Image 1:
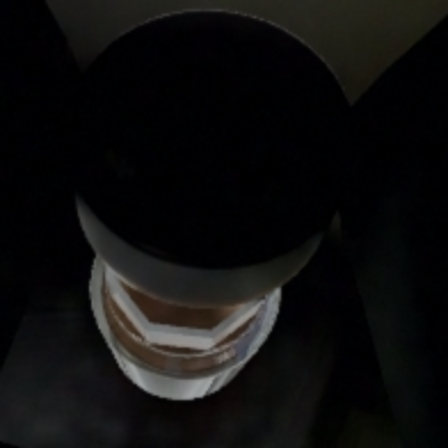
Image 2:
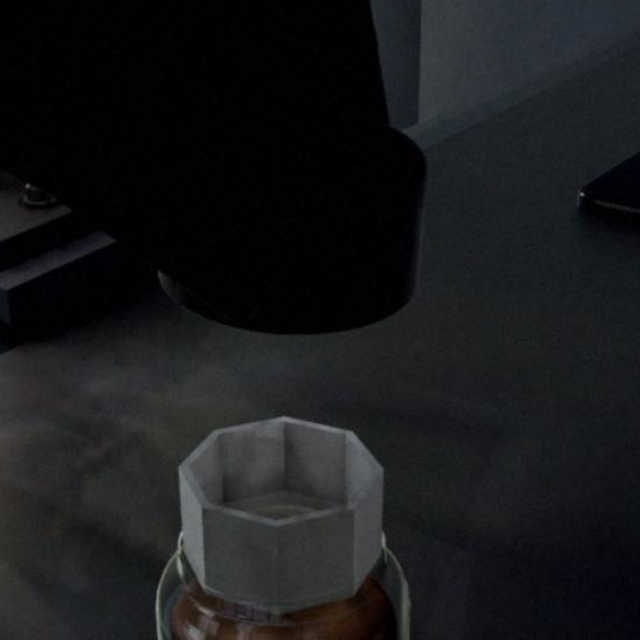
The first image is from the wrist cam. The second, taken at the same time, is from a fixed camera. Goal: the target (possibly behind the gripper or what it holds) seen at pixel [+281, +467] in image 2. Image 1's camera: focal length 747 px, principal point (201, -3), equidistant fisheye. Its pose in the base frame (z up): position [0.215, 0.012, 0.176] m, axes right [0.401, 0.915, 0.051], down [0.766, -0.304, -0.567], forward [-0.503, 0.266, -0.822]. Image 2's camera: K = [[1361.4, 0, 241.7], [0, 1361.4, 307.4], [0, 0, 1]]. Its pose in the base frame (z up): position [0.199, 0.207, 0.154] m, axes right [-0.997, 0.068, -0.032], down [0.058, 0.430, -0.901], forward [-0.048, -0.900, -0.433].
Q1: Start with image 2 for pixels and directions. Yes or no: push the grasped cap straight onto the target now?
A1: No. Swing the grasped cap's rear end 3° left, pivoting on its bottom. Move the grasped cap 1.6 mm left and 1.4 mm away from the camera. Then push it straight on.
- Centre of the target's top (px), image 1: (189, 257)
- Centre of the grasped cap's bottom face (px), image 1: (204, 186)
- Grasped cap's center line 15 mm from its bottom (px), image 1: (211, 138)
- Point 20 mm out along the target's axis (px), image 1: (194, 225)
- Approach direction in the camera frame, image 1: [-0.05, 0.57, 0.82]
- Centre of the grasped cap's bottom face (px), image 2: (287, 274)
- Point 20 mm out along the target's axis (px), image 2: (278, 351)
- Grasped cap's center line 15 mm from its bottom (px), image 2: (292, 176)
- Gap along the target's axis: 33.0 mm
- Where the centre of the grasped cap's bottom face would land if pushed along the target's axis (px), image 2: (291, 472)
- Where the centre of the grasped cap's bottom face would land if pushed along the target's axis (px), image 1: (194, 246)

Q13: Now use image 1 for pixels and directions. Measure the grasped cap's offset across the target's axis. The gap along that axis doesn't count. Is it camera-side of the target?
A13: No.

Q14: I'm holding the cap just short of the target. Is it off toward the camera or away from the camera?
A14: It's off away from the camera.
